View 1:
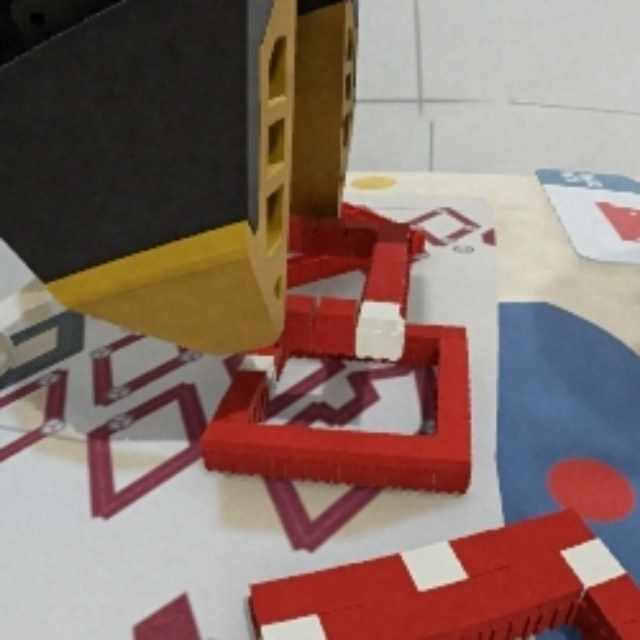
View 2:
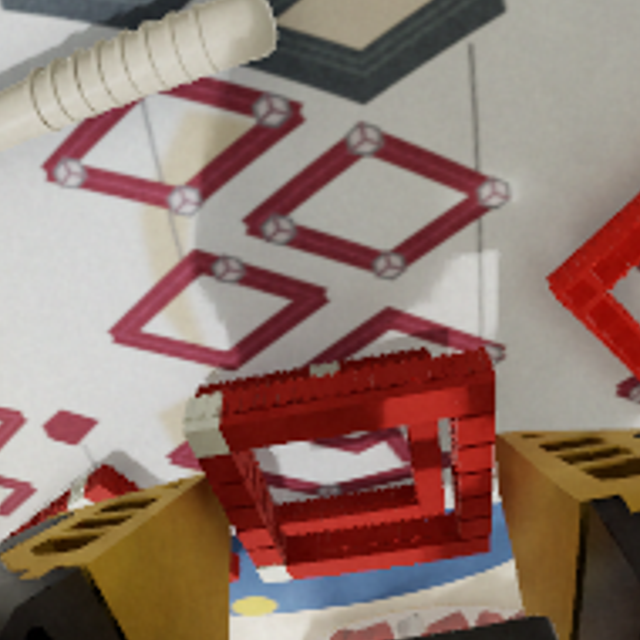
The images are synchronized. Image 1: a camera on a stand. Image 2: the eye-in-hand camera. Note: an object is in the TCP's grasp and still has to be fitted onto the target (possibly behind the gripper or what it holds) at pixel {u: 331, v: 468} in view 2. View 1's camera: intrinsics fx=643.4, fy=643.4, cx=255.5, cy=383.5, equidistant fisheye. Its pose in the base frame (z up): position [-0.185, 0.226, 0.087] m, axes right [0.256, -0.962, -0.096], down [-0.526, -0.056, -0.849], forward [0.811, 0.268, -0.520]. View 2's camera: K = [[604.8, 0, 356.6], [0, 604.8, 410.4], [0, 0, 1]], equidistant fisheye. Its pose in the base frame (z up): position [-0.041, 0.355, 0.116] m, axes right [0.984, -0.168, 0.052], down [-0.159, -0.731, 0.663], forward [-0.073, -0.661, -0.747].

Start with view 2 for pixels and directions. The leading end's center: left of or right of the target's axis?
Right

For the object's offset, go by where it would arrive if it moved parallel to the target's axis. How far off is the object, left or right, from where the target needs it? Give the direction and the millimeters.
5.8 mm right

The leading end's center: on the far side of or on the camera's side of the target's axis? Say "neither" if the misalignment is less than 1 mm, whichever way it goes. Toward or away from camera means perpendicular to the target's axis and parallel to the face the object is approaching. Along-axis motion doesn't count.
Camera's side

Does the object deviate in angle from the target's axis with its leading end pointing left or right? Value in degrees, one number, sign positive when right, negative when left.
0

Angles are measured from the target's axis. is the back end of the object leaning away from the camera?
yes

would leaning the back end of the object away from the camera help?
no

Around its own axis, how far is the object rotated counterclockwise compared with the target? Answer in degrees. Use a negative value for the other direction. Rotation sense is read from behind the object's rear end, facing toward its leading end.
-1
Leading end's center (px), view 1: (281, 285)
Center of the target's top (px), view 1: (350, 375)
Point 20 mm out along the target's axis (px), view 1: (348, 295)
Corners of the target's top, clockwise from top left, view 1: (265, 317), (467, 325), (472, 461), (197, 440)
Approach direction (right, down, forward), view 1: [0.10, 0.85, 0.52]
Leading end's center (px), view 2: (356, 472)
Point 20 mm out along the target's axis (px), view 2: (333, 531)
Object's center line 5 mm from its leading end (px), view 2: (357, 491)
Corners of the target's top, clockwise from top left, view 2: (190, 407), (432, 367), (447, 516), (255, 543)
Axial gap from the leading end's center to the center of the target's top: 18.1 mm
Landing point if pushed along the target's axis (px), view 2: (352, 415)
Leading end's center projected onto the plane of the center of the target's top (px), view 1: (287, 354)
